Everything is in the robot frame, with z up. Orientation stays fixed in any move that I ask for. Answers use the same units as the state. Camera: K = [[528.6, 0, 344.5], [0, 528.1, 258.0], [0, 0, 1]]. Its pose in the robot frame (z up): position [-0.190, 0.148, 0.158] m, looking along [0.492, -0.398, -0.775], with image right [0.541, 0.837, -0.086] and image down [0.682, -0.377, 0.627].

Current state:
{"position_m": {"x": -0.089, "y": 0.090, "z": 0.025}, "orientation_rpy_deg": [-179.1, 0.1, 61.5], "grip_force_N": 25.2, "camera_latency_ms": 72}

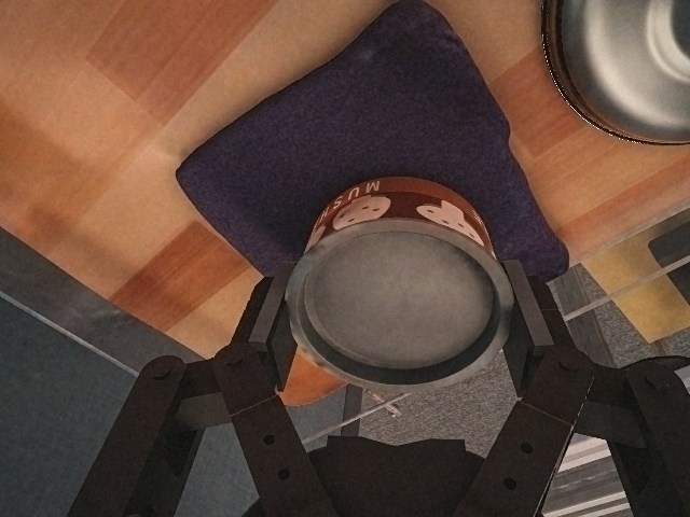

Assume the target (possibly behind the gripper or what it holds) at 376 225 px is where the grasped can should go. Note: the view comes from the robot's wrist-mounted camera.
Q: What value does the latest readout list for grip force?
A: 25.2 N

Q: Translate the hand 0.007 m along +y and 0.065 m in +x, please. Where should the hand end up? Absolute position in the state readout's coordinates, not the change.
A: {"x": -0.024, "y": 0.097, "z": 0.025}

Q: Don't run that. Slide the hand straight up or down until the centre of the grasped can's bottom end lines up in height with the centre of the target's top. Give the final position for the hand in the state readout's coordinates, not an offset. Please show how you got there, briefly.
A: Now at {"x": -0.089, "y": 0.090, "z": 0.025}
Move by {"x": 0.000, "y": 0.000, "z": -0.005}
x: -0.089 + 0.000 = -0.089
y: 0.090 + 0.000 = 0.090
z: 0.025 - 0.005 = 0.020
Answer: {"x": -0.089, "y": 0.090, "z": 0.020}
